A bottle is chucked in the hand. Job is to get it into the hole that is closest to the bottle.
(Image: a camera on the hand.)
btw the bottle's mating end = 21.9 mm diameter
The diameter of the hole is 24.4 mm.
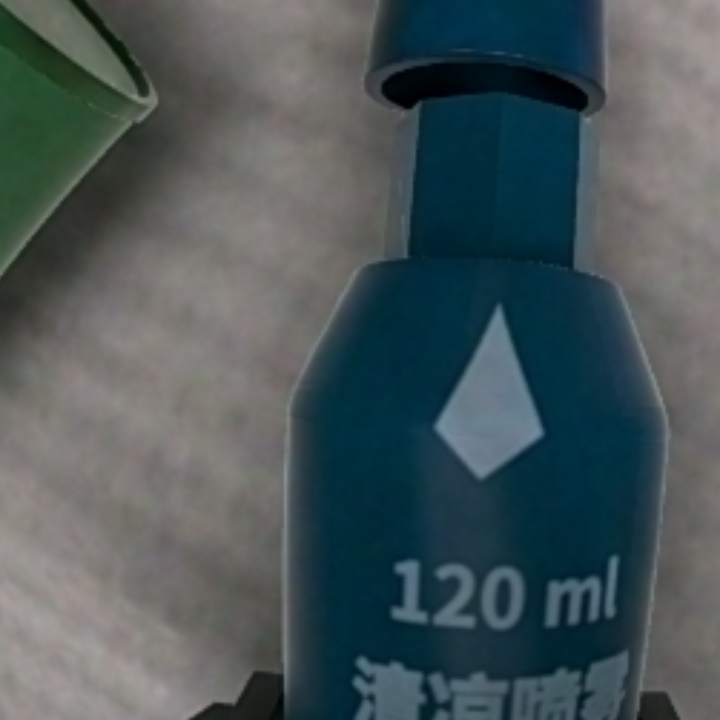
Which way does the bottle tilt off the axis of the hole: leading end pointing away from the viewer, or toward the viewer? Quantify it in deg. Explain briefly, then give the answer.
If it were straight, the bottle would be seen about 75° from end-on
It's seen about 70° from end-on
Its back end leans 75 - 70 = 5° toward the viewer, so its leading end points away from the viewer
So: Away, 5°

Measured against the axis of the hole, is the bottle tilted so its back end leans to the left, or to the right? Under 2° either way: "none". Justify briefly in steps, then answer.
Leading end at (497, 131)
50 mm back along its center line: (469, 565)
If it were straight, that would be at (469, 552)
The difference has a component of 0.1 px to the left
At about 8.51 px/mm, that's 0.1 / 8.51 = 0.0 mm
Its back end leans asin(0.0 / 50) = 0° that way
So: none

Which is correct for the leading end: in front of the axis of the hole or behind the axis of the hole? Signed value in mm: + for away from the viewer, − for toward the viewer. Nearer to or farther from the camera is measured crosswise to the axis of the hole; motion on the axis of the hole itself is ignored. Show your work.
Leading end at (497, 131), hole at (484, 96)
Gap along the axis ≈ 5.0 mm
Pushed straight in, it lands at (500, 91)
Its miss has a component of 6.2 px toward the viewer
Scale that way ≈ 2.48 px/mm
Offset = 6.2 / 2.48 = 2.5 mm
So: -2.5

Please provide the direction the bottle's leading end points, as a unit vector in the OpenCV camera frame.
[0.07, -0.99, -0.08]

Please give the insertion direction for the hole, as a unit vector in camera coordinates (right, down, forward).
[0.07, -0.98, -0.18]
